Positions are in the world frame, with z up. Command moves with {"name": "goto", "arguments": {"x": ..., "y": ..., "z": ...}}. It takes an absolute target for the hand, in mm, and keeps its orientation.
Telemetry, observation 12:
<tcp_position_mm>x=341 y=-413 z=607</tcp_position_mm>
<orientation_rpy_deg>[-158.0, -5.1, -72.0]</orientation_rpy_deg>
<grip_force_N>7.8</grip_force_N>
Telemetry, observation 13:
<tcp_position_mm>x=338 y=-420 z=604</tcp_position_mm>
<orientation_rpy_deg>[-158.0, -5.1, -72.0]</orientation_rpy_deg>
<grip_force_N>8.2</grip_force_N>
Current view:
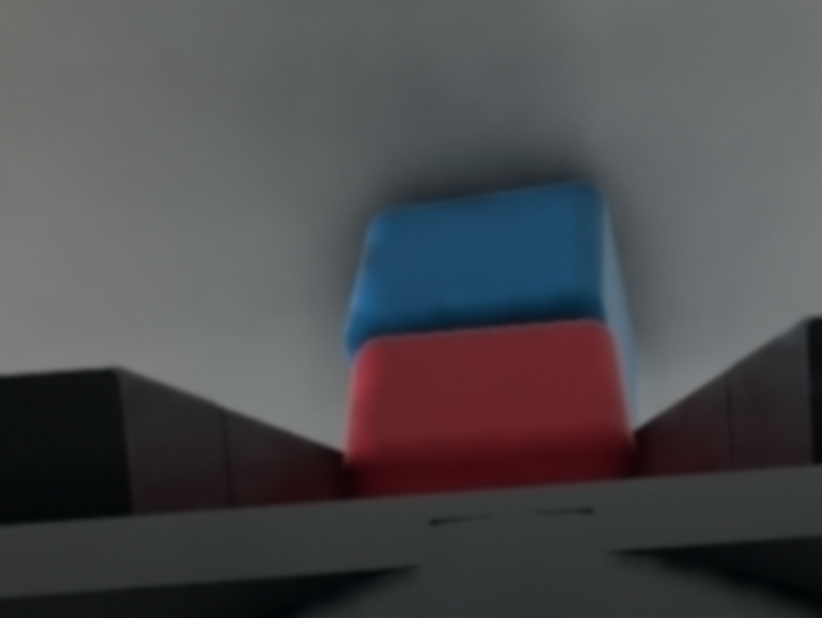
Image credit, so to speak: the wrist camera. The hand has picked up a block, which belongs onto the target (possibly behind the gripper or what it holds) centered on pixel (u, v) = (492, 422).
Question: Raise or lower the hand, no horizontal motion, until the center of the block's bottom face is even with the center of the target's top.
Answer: {"name": "goto", "arguments": {"x": 338, "y": -420, "z": 598}}
